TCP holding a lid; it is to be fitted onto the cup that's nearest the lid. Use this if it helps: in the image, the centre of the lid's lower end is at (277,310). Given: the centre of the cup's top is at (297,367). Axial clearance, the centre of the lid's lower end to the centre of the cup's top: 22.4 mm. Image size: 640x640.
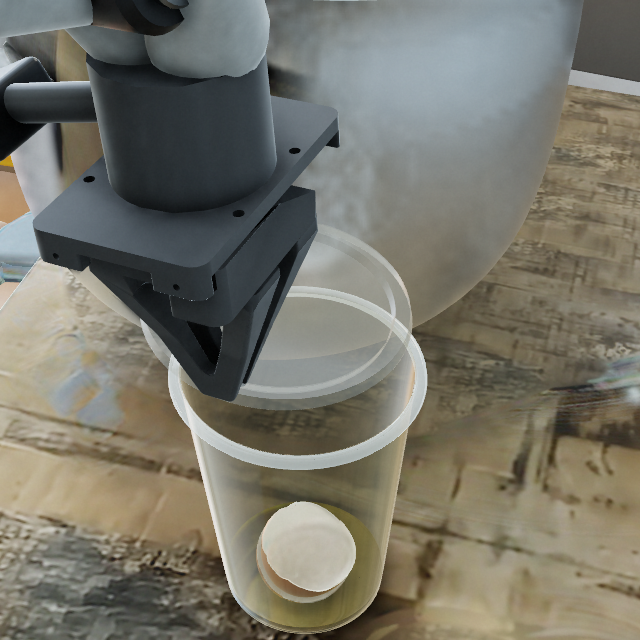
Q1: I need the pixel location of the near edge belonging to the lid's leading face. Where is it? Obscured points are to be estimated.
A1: (274,410)

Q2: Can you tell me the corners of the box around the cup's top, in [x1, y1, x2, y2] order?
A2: [168, 283, 426, 463]

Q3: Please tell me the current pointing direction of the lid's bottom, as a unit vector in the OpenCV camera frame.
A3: [-0.08, 0.72, 0.68]

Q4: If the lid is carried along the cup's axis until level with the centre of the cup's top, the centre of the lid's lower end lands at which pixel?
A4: (276,349)

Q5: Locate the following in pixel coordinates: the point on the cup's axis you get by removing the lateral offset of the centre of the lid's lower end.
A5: (298,327)

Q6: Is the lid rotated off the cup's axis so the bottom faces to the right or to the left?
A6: left

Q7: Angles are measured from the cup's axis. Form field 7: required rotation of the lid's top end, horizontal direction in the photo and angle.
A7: Left, 3°

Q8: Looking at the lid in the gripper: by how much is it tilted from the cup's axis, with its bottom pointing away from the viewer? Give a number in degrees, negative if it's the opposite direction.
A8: 2

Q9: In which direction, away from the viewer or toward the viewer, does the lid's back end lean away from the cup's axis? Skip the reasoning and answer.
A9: toward

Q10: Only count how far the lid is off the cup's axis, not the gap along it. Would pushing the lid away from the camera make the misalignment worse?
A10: Yes

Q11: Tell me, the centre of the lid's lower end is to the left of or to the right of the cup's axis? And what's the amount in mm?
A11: left, 9.0 mm

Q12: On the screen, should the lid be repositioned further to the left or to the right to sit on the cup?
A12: It should be repositioned further to the right.
